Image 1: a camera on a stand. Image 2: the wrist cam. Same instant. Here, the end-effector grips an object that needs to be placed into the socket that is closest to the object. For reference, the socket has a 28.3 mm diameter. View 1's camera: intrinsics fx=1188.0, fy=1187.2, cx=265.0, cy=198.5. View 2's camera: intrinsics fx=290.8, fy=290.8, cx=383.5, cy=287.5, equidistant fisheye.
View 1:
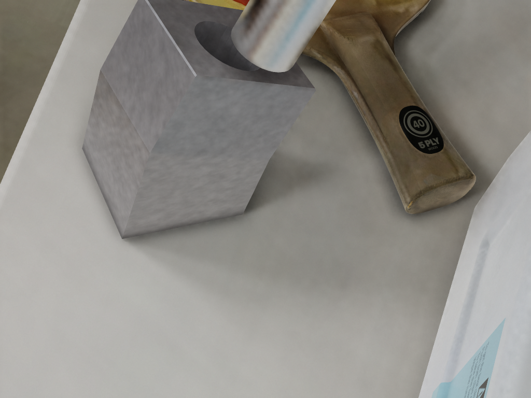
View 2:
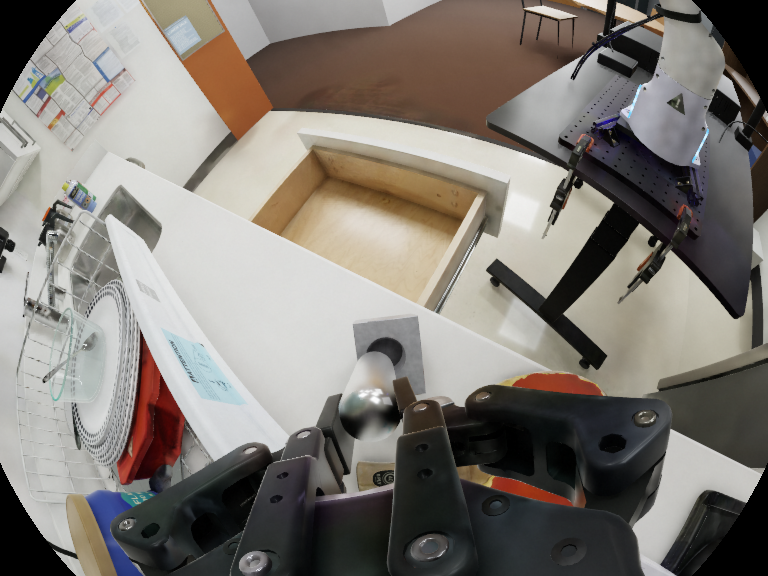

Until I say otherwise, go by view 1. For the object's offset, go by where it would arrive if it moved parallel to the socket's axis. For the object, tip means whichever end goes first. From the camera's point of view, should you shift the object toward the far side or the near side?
The far side
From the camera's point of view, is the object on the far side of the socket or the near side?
The near side
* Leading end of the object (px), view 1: (260, 50)
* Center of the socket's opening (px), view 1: (228, 45)
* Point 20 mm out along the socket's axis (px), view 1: (254, 2)
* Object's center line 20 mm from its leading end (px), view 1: (287, 8)
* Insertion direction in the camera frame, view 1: [-0.48, 0.70, 0.52]
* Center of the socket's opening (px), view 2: (385, 357)
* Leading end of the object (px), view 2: (374, 369)
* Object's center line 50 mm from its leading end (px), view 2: (372, 389)
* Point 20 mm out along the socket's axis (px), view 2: (387, 362)
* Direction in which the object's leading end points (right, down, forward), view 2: [-0.01, 0.07, 1.00]
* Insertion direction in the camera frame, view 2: [-0.04, 0.05, 1.00]
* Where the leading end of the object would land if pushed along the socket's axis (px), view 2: (374, 367)
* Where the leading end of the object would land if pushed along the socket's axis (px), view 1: (253, 62)
